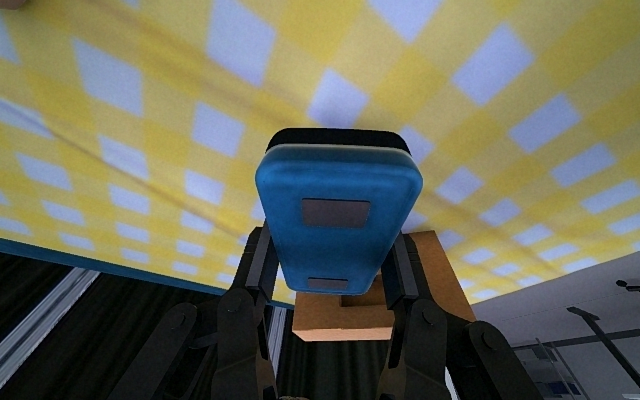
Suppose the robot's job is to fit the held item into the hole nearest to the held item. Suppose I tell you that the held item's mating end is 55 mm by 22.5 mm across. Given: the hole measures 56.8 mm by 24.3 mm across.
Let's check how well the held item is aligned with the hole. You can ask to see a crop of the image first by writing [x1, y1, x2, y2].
[150, 0, 510, 360]
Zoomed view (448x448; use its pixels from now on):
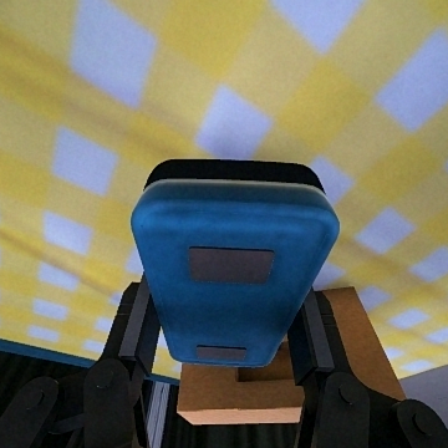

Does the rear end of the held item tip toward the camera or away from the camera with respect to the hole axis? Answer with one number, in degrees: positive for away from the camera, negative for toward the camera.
-6

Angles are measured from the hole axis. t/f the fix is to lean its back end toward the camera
false

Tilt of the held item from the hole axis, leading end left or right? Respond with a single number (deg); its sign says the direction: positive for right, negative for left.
-13

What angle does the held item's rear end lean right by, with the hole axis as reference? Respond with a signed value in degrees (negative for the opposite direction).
13

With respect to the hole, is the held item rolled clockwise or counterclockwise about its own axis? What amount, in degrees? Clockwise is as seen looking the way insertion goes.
2° clockwise

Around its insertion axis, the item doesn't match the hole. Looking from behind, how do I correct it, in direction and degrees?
Counter-clockwise by 2°

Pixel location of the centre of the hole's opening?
(277, 360)

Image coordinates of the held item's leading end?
(220, 346)

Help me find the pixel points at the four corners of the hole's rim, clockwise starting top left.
(233, 345), (317, 338), (328, 377), (235, 382)

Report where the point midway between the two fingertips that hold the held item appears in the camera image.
(224, 289)

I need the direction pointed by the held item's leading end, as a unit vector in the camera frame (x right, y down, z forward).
[-0.01, 0.68, 0.73]

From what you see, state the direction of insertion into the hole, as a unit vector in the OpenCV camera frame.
[0.24, 0.70, 0.67]

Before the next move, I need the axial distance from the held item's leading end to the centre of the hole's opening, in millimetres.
29.0

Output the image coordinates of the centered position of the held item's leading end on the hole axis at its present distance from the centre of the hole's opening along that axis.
(274, 340)
